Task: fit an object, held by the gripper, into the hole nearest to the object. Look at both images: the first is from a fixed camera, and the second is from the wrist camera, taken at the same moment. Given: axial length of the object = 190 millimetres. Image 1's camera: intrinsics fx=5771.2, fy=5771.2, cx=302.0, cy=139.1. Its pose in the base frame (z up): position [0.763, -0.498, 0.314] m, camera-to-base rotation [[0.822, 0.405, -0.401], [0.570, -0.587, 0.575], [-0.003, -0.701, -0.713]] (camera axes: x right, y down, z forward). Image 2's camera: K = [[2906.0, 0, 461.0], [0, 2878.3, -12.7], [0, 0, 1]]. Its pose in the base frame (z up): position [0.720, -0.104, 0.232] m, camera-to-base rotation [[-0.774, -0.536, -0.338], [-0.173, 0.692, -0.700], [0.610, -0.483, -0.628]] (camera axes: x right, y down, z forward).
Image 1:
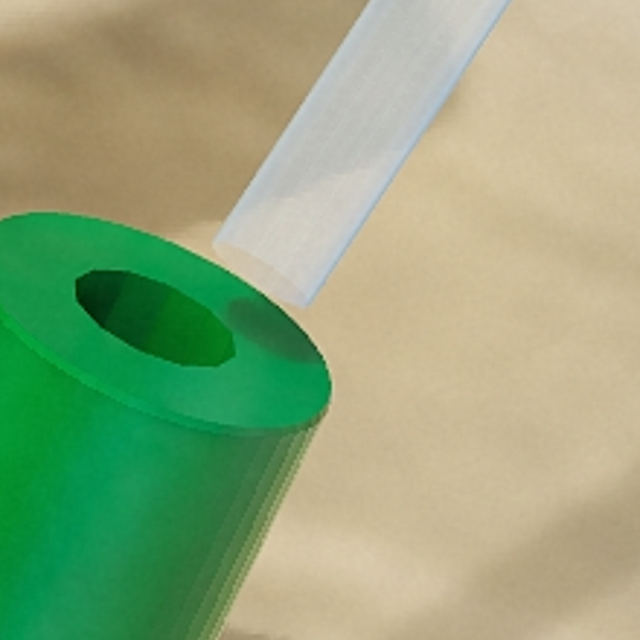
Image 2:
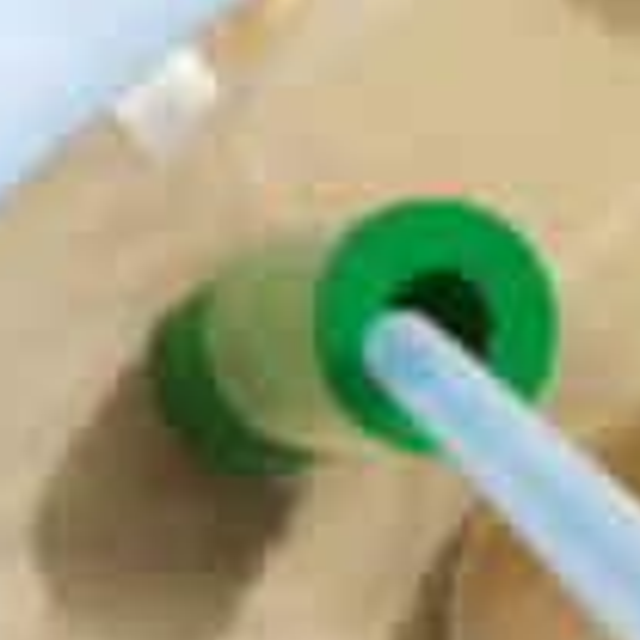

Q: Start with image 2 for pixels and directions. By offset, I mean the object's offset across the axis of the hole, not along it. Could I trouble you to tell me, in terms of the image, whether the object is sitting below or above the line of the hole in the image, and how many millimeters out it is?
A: Below, 2.2 mm
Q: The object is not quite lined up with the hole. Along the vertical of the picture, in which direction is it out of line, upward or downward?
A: Downward
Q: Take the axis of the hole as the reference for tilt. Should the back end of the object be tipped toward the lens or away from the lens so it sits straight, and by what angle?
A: Away from the lens, 10°
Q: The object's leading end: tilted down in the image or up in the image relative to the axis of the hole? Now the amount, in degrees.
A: Up, 9 degrees
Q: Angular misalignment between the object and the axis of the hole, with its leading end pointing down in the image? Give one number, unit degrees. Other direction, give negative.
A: -9
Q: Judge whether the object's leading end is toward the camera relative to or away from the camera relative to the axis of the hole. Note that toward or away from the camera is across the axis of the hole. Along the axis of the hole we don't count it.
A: Toward
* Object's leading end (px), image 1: [260, 274]
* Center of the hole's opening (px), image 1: [155, 317]
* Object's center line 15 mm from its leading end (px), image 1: [380, 92]
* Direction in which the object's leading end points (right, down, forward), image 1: [-0.54, 0.82, 0.19]
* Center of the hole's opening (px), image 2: [438, 325]
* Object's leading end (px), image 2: [401, 349]
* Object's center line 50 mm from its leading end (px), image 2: [492, 438]
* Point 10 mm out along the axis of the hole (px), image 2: [470, 323]
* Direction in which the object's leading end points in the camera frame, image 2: [-0.17, -0.02, 0.98]
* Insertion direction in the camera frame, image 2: [-0.33, 0.13, 0.93]
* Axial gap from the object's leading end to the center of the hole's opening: 4.8 mm
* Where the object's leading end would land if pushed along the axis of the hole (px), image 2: [386, 350]
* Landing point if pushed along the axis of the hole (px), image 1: [232, 333]
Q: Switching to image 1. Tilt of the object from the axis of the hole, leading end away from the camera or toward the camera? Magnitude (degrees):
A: Toward, 11 degrees
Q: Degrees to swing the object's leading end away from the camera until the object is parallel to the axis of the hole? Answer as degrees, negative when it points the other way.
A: 11
